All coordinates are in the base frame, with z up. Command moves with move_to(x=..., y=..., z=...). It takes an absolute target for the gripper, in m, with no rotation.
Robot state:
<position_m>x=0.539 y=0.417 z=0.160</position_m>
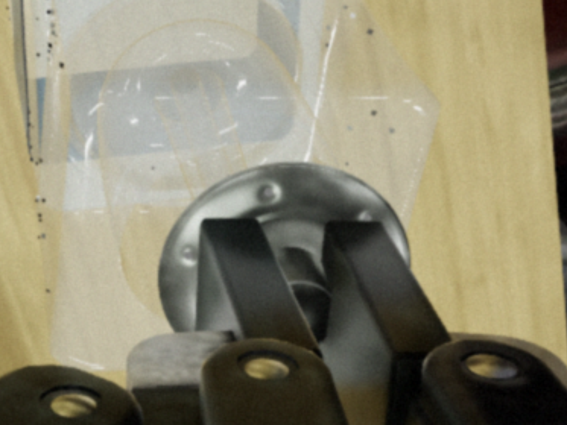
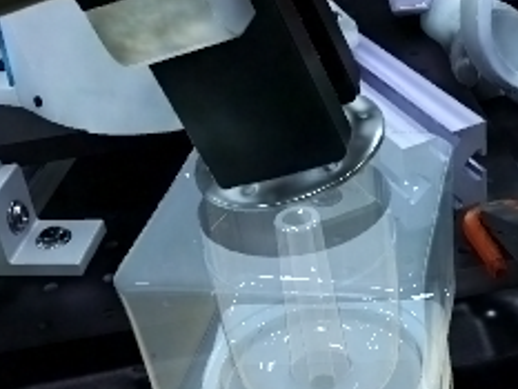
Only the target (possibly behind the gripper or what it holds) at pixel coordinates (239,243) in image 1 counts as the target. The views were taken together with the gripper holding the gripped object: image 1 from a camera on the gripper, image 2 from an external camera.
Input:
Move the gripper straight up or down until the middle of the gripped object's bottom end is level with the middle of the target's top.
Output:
move_to(x=0.539, y=0.417, z=0.153)
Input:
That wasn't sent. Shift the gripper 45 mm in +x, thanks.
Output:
move_to(x=0.584, y=0.417, z=0.160)
